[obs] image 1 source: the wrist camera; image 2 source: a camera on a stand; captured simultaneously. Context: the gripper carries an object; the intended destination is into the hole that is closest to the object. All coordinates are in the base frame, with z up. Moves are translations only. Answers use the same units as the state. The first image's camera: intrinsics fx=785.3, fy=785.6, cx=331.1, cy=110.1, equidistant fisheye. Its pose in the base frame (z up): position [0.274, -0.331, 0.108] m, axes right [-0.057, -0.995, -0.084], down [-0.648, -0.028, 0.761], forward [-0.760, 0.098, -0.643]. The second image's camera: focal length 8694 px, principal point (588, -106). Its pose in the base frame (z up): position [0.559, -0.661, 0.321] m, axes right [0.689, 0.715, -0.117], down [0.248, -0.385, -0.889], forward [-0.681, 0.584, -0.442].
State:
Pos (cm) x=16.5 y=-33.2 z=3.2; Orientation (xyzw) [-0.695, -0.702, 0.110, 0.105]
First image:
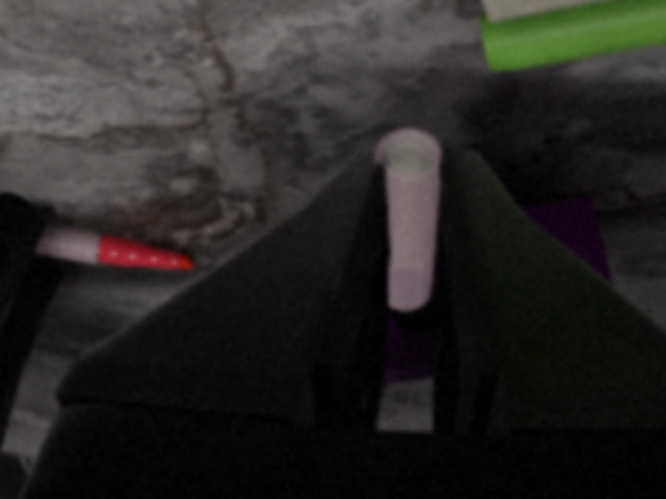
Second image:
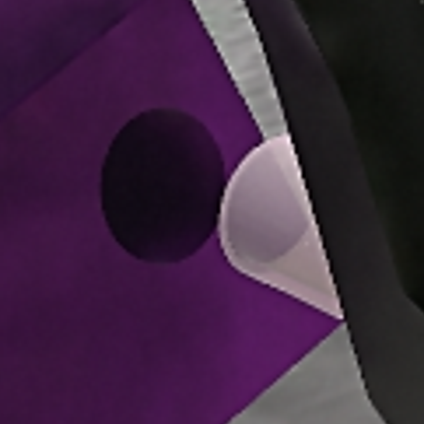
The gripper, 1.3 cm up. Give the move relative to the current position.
x=0.0 y=0.0 z=1.3

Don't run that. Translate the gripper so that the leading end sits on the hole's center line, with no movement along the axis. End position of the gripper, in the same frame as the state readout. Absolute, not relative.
x=16.4 y=-33.5 z=3.4
